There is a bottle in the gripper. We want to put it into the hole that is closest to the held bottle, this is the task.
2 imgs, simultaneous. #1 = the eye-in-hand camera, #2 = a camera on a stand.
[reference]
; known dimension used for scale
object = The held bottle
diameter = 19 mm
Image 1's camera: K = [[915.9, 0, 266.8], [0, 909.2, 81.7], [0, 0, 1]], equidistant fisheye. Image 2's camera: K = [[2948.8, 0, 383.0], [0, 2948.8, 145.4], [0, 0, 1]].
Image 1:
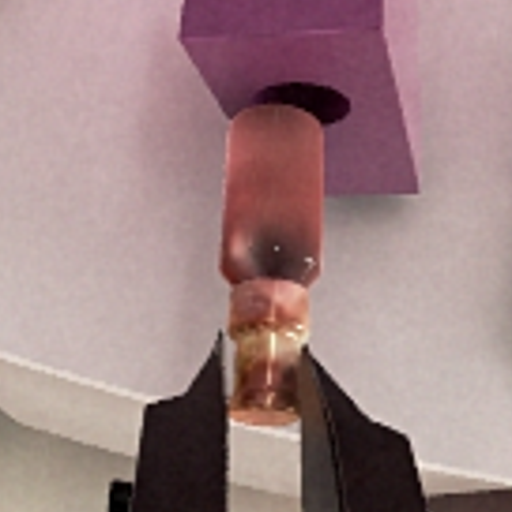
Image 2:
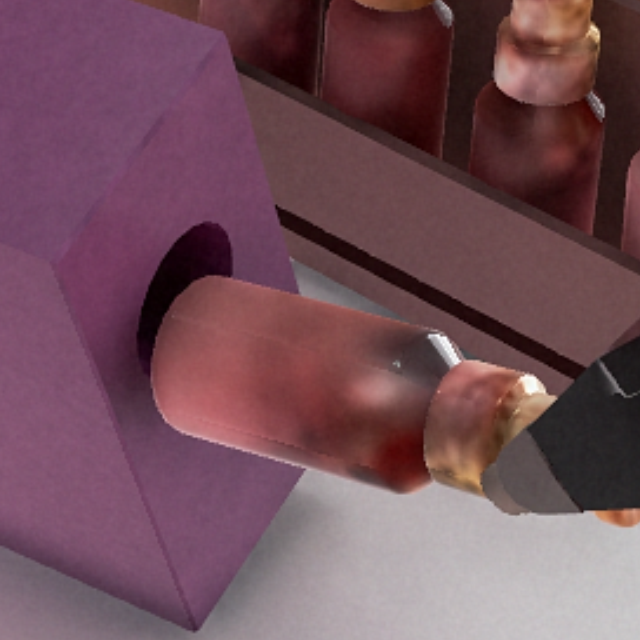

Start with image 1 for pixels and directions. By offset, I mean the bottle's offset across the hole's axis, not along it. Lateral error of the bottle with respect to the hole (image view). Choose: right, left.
Left

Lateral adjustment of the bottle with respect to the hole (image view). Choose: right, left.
Right

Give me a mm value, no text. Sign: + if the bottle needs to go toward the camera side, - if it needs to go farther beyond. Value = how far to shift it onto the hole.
2.3

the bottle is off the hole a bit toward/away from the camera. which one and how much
away, 2.3 mm

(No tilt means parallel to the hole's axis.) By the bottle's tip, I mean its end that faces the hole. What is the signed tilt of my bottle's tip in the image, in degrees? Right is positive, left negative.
-2°

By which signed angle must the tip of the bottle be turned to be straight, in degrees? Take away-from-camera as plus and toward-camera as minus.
-8°

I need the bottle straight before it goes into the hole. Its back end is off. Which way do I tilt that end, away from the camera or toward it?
Away from the camera.
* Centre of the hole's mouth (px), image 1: [300, 105]
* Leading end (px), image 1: [275, 125]
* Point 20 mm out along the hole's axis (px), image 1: [295, 200]
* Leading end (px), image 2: [190, 350]
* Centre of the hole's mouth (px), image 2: [185, 302]
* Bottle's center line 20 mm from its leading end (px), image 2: [335, 388]
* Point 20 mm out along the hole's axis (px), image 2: [329, 358]
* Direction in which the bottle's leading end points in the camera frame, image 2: [-0.86, -0.18, 0.48]
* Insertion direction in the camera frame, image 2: [-0.86, -0.30, 0.42]
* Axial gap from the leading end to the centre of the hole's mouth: 3.6 mm
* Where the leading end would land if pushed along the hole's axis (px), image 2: [164, 340]
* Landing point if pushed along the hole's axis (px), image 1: [276, 109]

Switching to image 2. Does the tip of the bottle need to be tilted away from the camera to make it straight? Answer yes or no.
no

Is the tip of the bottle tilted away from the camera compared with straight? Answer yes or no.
yes
